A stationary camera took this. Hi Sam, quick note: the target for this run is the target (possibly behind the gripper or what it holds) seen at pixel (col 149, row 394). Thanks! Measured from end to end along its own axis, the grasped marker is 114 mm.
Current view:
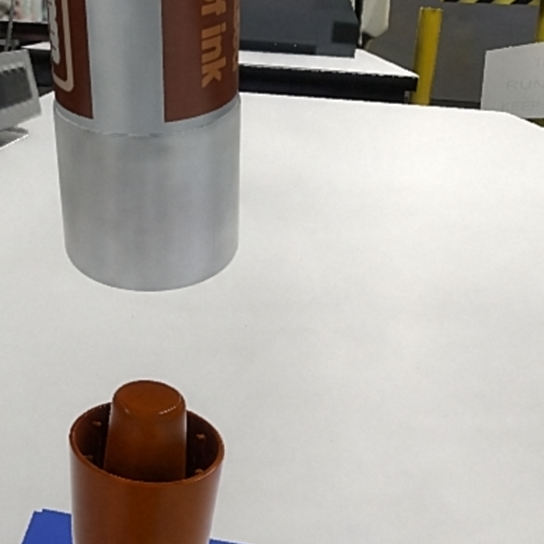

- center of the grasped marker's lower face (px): (151, 241)
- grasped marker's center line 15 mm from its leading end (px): (146, 107)
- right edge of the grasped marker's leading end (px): (238, 242)
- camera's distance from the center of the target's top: 10.1 cm
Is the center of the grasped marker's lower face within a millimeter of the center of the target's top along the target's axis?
no
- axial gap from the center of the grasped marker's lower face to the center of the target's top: 21.9 mm
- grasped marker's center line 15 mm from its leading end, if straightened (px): (161, 97)
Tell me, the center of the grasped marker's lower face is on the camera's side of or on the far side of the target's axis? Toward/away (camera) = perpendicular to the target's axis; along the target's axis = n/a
camera's side
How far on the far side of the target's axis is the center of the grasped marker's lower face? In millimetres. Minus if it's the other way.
-9.5
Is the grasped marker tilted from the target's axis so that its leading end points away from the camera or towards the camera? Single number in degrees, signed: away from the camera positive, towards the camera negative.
15
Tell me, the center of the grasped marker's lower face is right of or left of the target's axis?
left
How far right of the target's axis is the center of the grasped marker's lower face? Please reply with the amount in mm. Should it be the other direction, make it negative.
-1.0
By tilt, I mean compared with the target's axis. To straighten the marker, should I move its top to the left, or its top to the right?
Top to the right
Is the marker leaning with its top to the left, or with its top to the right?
Top to the left
